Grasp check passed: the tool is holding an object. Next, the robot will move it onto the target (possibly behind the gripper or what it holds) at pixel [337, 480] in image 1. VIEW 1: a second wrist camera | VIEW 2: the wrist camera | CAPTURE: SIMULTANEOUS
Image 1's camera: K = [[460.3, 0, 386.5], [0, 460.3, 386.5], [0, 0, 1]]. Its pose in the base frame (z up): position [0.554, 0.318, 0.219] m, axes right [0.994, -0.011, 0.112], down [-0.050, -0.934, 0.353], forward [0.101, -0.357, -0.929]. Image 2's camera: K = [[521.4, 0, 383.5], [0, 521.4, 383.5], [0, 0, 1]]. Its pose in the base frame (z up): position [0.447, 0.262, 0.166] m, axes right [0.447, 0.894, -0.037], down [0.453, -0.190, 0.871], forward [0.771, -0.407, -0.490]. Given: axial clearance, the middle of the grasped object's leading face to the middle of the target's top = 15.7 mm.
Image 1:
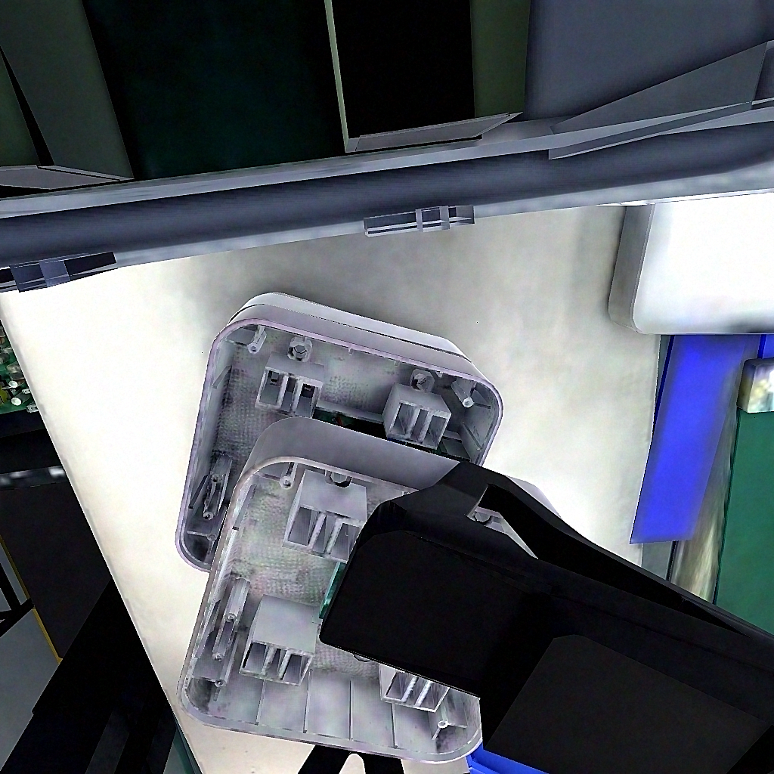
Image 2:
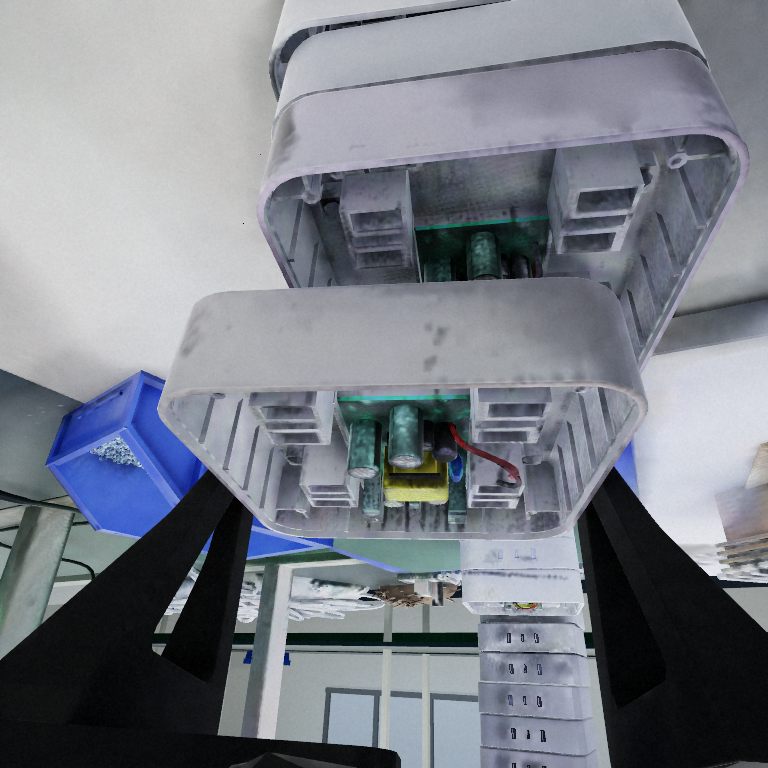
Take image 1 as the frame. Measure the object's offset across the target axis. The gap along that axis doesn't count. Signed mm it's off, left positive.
-9.3 mm
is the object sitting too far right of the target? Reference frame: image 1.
yes
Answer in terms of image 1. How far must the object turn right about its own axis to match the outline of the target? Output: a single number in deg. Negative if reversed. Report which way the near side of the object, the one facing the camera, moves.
-2.7
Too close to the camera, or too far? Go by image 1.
Too far.
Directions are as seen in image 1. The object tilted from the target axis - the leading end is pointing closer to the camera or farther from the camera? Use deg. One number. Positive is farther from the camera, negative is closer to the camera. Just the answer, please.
1.0
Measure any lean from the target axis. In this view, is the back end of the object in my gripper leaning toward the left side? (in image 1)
Yes
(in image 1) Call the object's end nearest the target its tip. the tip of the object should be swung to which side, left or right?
left
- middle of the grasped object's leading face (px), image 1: (372, 572)
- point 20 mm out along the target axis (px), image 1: (337, 516)
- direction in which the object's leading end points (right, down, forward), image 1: [-0.07, -0.34, 0.94]
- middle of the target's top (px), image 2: (483, 311)
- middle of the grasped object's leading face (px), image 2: (406, 401)
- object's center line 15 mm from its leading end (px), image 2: (405, 452)
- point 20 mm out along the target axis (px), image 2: (488, 380)
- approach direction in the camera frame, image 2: [0.04, -0.87, 0.49]
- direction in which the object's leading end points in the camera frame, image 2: [0.04, -0.85, 0.53]
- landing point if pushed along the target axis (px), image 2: (407, 353)
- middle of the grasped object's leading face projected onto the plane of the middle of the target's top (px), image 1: (368, 539)
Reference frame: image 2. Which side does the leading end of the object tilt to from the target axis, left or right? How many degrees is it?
0.0°
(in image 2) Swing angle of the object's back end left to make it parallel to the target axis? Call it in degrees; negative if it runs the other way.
0.0
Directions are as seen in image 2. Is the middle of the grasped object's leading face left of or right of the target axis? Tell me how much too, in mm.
20.6 mm left
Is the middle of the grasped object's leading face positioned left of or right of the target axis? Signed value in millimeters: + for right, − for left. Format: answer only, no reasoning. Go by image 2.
-20.6
